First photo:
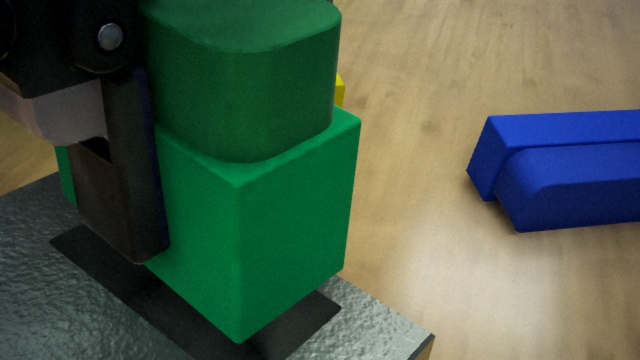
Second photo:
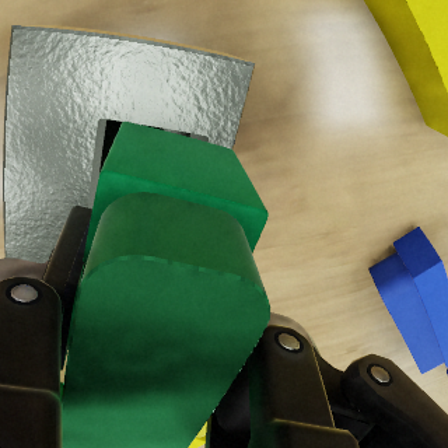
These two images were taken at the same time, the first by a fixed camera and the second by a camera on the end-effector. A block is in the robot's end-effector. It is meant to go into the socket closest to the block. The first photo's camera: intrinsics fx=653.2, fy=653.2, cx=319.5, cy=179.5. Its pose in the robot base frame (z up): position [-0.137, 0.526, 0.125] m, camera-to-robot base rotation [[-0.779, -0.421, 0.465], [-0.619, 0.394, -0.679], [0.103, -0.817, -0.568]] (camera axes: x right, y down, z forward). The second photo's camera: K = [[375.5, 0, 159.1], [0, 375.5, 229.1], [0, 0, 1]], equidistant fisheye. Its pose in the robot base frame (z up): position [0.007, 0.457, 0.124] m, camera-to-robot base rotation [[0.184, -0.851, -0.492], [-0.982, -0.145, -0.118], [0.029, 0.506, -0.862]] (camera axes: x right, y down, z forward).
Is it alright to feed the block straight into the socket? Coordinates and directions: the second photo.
No. Tilt the block's tail end 2° to the right, pivoting on its leading end. Roll it 4° anticlockwise, as seen from its tail end. Move the block 4 mm to the left and 2 mm away from the viewer. Then slide it straight in.
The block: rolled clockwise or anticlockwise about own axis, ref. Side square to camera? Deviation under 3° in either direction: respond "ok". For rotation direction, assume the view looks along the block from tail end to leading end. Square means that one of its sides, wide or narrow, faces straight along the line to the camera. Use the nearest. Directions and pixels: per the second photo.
Clockwise
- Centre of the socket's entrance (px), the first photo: (191, 273)
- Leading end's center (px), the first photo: (197, 229)
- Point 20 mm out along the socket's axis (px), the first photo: (190, 205)
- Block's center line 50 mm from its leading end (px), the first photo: (186, 24)
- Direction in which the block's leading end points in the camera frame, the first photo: [-0.07, 0.81, 0.59]
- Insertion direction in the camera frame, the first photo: [-0.10, 0.82, 0.57]
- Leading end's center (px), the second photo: (150, 234)
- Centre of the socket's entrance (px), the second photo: (136, 223)
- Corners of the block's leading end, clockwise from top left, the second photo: (122, 120), (235, 149), (172, 319), (84, 301)
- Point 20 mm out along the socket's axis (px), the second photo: (135, 258)
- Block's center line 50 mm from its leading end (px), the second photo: (143, 364)
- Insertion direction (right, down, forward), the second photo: [-0.03, -0.51, 0.86]
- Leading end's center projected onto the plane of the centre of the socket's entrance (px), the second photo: (150, 219)
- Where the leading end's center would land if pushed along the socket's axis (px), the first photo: (197, 260)
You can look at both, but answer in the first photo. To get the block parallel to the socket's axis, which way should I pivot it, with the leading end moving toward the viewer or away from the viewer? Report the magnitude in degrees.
Toward, 1°
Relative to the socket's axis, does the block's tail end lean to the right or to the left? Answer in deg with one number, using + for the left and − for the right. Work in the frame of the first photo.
+2
